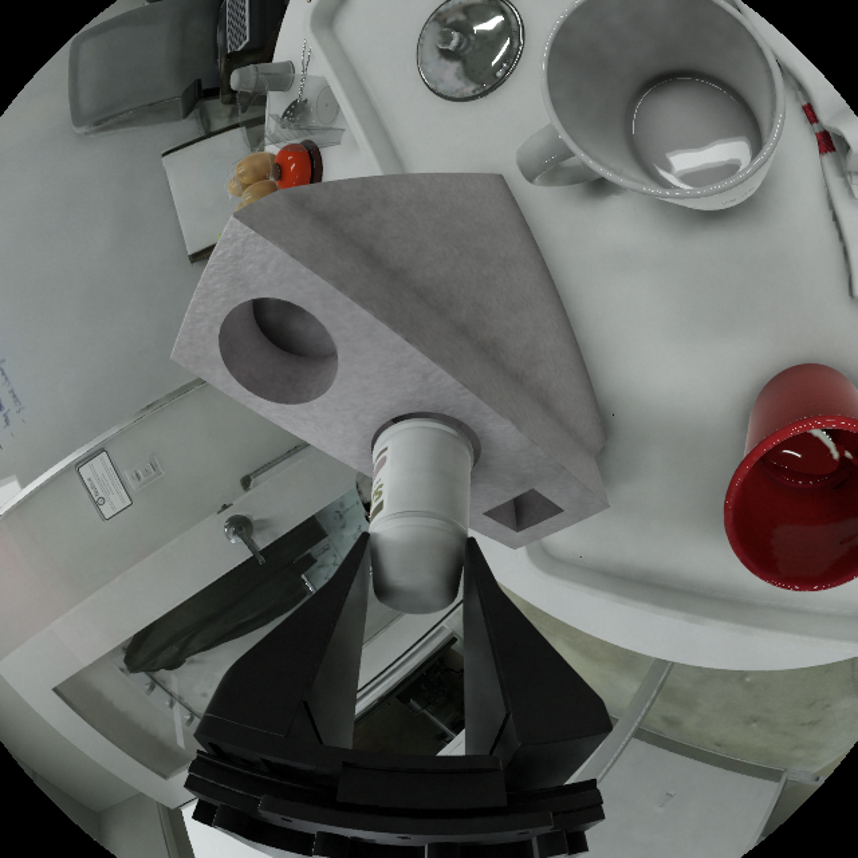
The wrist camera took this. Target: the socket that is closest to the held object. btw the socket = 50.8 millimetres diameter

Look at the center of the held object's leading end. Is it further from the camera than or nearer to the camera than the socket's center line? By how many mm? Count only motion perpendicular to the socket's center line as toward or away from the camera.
0 mm
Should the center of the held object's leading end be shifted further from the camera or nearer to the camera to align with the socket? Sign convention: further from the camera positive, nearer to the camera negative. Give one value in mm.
0
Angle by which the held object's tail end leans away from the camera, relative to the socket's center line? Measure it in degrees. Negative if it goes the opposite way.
-7
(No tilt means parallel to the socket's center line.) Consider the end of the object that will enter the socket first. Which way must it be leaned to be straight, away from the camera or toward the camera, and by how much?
Toward the camera, 7°
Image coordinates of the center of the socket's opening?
(425, 451)
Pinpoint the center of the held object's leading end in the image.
(423, 457)
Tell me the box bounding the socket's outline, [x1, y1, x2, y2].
[371, 411, 481, 483]
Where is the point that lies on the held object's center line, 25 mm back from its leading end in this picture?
(421, 499)
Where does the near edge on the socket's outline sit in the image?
(427, 411)
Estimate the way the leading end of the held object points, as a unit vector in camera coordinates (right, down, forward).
[0.02, -0.63, 0.78]
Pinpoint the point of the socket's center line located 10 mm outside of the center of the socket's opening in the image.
(425, 469)
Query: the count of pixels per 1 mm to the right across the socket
2.2
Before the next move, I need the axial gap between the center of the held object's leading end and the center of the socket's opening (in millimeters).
3
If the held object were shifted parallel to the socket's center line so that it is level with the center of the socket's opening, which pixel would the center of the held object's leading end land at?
(423, 451)
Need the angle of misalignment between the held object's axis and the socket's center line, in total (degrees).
7
